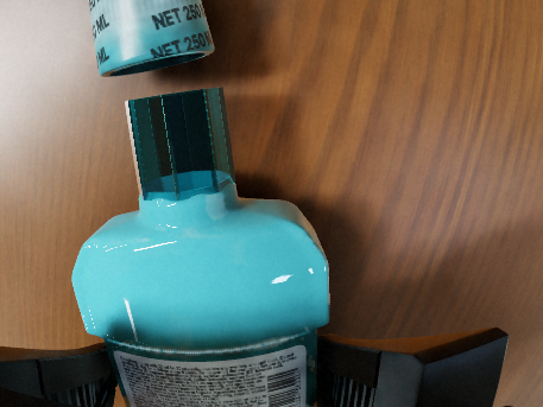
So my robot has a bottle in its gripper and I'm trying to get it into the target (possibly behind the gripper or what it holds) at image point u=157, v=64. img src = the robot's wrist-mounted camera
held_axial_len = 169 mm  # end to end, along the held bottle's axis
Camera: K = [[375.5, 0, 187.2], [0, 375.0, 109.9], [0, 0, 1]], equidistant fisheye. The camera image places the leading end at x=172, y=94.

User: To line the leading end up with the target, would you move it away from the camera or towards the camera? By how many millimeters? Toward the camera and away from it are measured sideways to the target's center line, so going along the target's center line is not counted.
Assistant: Unclear from this view: somewhere between 3.0 mm towards and 12.0 mm away. I'd look again from closer, or from another side.
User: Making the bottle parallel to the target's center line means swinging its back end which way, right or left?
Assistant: Right
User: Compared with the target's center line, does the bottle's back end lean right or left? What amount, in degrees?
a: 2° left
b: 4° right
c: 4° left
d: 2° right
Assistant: c
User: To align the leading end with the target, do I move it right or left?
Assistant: Left
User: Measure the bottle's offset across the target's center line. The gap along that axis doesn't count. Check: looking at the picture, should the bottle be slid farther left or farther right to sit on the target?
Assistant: Farther left
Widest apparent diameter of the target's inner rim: 98 px
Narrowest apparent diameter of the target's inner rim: 10 px
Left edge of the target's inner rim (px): x=109, y=75
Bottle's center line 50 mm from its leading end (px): x=198, y=264
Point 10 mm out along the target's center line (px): x=165, y=99
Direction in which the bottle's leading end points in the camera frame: [-0.15, -0.99, -0.03]
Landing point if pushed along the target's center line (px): x=165, y=61
